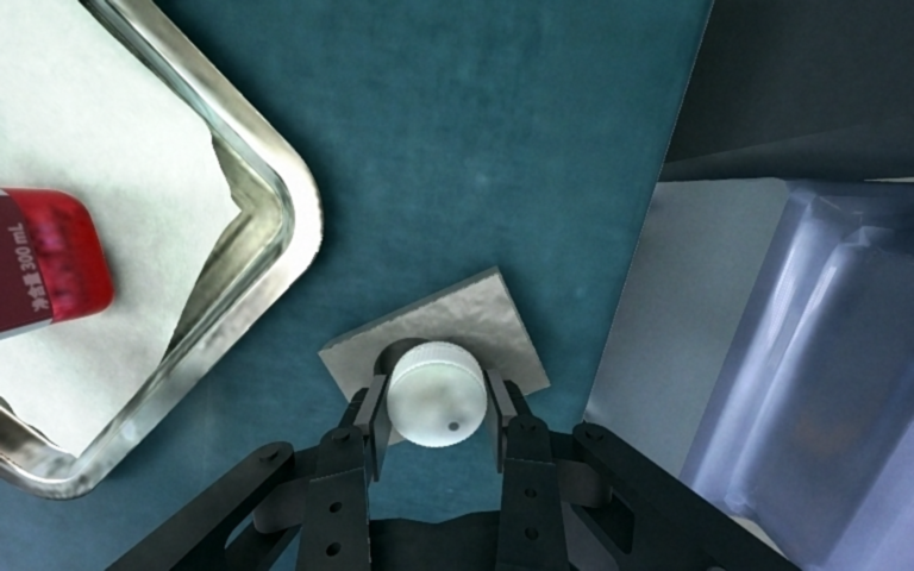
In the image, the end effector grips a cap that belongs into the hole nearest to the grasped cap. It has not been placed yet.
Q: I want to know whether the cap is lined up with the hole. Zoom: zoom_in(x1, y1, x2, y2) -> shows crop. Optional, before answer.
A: zoom_in(330, 270, 540, 480)
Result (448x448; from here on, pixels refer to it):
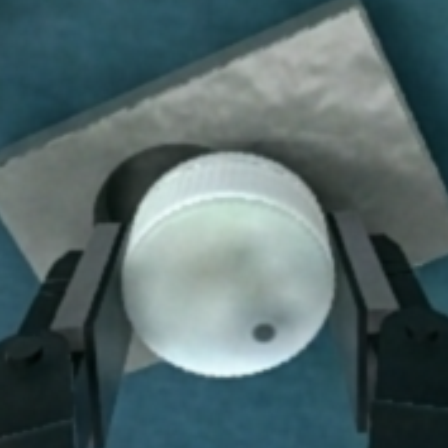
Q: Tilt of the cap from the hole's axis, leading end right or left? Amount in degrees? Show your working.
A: Leading end at (229, 237)
10 mm back along its center line: (229, 266)
If it were straight, that would be at (224, 266)
The difference has a component of 5.1 px right
At about 5.04 px/mm, that's 5.1 / 5.04 = 1.0 mm
Its rear end leans asin(1.0 / 10) = 6° that way, so its leading end points left
Answer: 6° left
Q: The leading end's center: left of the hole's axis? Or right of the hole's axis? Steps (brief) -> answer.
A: Leading end at (229, 237), hole at (185, 229)
Gap along the axis ≈ 5.8 mm
Pushed straight in, it lands at (232, 223)
Its miss has a component of 44.4 px right
Scale that way ≈ 4.5 px/mm
Offset = 44.4 / 4.5 = 9.9 mm
Answer: Right
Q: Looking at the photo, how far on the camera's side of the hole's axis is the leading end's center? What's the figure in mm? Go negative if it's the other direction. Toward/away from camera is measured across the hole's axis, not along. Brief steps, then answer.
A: Leading end at (229, 237), hole at (185, 229)
Gap along the axis ≈ 5.8 mm
Pushed straight in, it lands at (232, 223)
Its miss has a component of 17.9 px towards the camera
Scale that way ≈ 3.97 px/mm
Offset = 17.9 / 3.97 = 4.5 mm
Answer: 4.5
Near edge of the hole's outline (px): (205, 146)
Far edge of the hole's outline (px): (166, 306)
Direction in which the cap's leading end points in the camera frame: [-0.05, -0.28, 0.96]
